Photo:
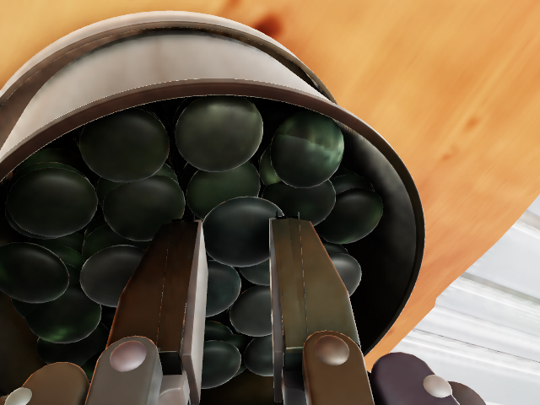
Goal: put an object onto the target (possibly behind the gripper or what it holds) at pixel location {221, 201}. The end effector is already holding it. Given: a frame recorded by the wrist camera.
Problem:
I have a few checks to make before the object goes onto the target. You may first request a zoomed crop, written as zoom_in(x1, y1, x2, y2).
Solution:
zoom_in(150, 110, 320, 280)
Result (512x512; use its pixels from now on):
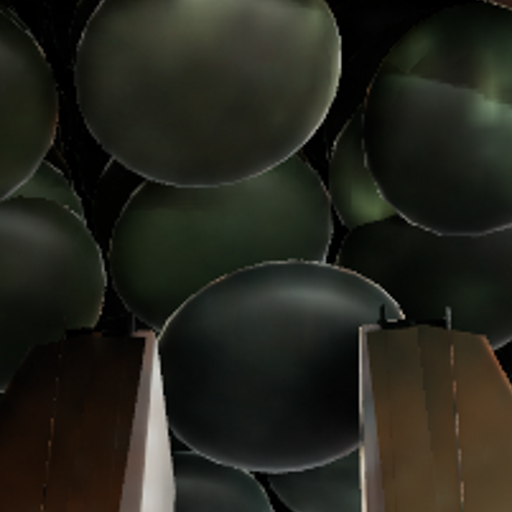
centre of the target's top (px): (213, 275)
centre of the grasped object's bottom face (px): (281, 354)
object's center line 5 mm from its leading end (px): (288, 395)
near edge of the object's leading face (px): (249, 256)
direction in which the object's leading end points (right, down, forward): [-0.15, -0.62, 0.77]
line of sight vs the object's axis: 42 degrees
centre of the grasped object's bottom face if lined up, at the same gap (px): (250, 389)
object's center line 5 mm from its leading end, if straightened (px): (295, 394)
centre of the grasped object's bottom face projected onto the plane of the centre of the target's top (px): (241, 241)
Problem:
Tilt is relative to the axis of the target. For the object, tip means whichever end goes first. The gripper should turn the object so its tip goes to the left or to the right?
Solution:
So the tip goes to the left.
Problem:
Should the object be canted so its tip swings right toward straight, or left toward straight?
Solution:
Left
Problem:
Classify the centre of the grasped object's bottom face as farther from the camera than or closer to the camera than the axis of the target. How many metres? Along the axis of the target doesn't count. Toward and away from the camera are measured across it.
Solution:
0.003 m closer
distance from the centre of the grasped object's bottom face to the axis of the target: 0.004 m
